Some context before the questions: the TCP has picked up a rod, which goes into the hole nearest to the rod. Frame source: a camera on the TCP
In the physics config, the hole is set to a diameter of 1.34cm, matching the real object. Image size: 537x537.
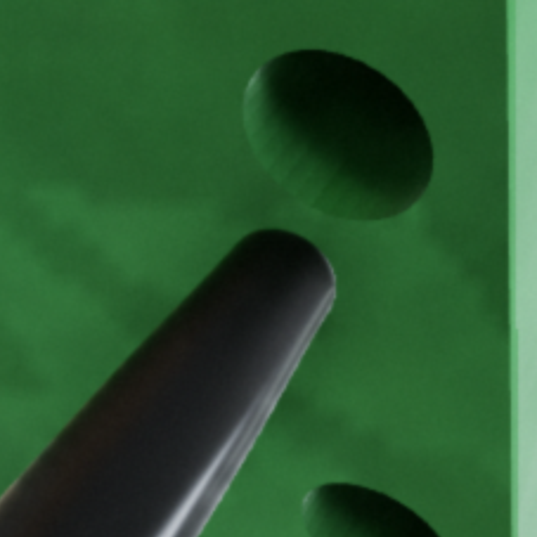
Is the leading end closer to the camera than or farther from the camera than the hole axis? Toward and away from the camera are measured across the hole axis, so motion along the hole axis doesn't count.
Farther

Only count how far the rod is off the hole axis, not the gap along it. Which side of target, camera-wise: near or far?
Far.

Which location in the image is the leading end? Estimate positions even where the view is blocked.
(296, 257)

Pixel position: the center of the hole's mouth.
(334, 138)

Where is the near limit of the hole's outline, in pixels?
(381, 73)

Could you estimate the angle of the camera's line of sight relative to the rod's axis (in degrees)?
49

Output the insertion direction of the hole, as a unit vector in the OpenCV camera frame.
[0.56, -0.60, 0.57]

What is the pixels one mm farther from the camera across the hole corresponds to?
11.3

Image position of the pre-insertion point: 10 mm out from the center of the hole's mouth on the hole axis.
(263, 229)

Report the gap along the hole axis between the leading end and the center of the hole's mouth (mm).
6.8
